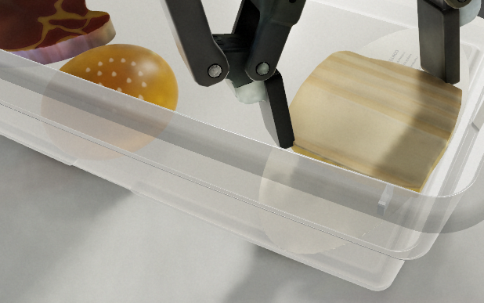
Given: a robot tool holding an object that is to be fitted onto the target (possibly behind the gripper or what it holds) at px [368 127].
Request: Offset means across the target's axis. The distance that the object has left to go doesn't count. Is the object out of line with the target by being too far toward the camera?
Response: Yes
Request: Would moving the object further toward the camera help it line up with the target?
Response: No
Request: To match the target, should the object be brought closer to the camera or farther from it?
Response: Farther
